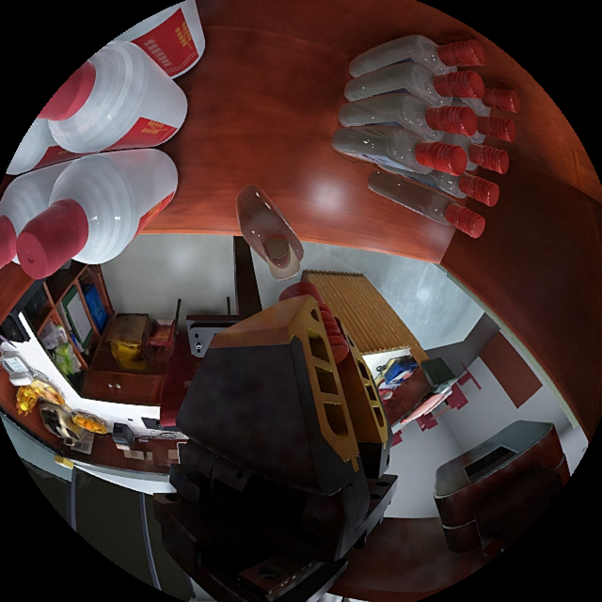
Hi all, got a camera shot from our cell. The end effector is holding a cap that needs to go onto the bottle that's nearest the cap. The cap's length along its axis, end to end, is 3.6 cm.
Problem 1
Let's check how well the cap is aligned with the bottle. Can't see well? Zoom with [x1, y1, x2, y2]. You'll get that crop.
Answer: [250, 240, 350, 340]
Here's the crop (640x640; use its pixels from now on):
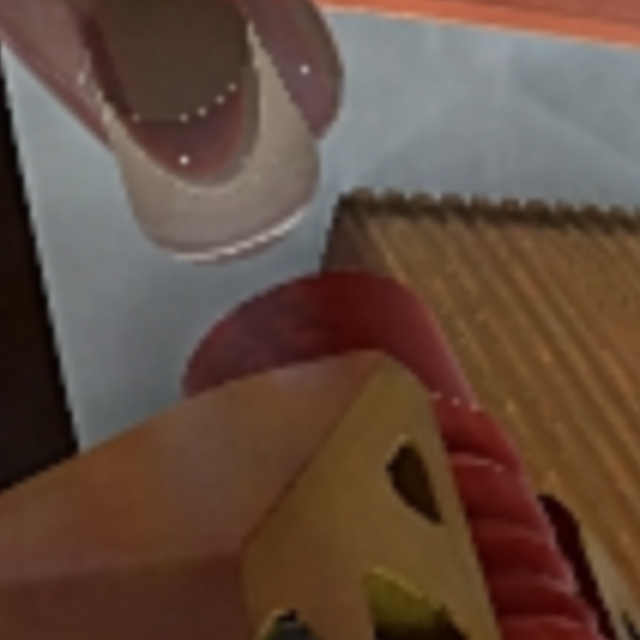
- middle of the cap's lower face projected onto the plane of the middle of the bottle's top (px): (227,177)
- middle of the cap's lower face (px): (309,367)
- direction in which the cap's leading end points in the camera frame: [-0.29, -0.71, 0.64]
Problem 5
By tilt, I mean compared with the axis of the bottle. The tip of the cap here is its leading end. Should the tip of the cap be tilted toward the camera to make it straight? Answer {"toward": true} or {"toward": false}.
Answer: {"toward": false}
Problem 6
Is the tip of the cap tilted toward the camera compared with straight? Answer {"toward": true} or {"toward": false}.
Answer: {"toward": true}
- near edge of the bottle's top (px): (191,102)
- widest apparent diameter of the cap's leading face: 268 px
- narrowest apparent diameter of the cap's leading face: 176 px
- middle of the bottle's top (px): (225,182)
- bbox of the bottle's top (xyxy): [129, 93, 320, 264]
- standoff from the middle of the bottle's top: 29.6 mm
